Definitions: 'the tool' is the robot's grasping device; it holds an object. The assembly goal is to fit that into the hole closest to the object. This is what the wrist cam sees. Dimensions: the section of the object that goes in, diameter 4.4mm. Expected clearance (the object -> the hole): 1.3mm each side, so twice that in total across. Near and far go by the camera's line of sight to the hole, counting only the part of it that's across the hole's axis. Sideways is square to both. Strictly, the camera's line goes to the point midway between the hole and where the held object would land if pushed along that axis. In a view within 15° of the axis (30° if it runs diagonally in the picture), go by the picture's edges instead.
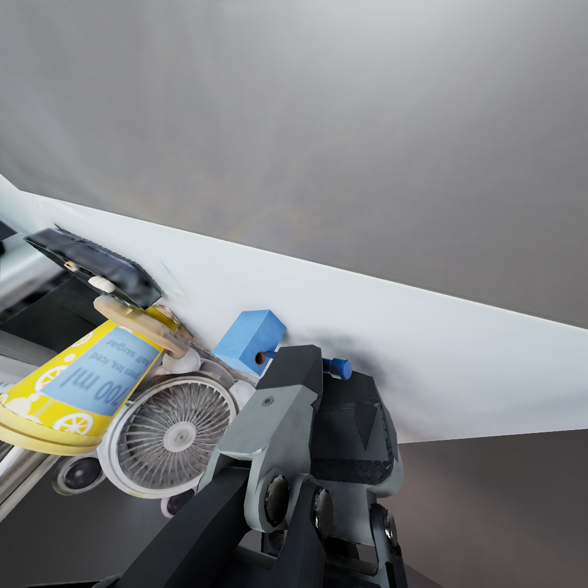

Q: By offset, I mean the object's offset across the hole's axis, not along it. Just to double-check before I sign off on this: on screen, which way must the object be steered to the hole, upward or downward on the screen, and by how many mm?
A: Downward, 3 mm
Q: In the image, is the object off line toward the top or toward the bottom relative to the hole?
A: Toward the top
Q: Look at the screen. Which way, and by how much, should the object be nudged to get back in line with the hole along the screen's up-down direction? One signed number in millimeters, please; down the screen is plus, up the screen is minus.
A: +3 mm
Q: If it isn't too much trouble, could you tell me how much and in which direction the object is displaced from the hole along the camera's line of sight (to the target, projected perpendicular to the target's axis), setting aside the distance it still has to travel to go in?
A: 2 mm away from the camera
